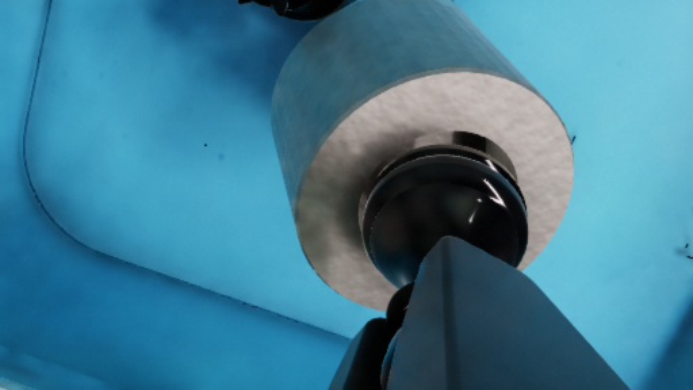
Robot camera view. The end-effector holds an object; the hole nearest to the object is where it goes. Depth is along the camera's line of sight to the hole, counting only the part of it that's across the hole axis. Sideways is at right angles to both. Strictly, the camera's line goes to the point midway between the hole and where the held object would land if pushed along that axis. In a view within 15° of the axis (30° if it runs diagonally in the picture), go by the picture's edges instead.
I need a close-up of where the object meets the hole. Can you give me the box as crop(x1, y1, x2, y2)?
crop(300, 100, 570, 370)
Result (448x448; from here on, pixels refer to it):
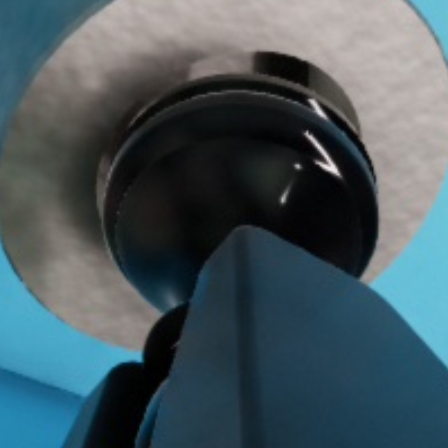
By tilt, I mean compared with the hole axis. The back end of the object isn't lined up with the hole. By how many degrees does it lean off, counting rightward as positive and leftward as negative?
-18°
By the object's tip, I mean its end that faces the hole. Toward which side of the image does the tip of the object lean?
Right
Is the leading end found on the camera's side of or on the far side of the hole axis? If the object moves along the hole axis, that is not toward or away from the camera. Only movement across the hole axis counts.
camera's side
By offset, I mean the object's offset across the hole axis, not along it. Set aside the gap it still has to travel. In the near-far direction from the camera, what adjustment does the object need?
Move it farther from the camera.
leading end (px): (240, 182)
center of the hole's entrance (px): (230, 173)
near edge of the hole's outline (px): (174, 71)
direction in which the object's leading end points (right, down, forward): [0.14, -0.54, 0.83]
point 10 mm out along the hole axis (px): (272, 249)
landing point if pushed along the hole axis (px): (227, 157)
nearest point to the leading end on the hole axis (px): (244, 198)
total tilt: 20°
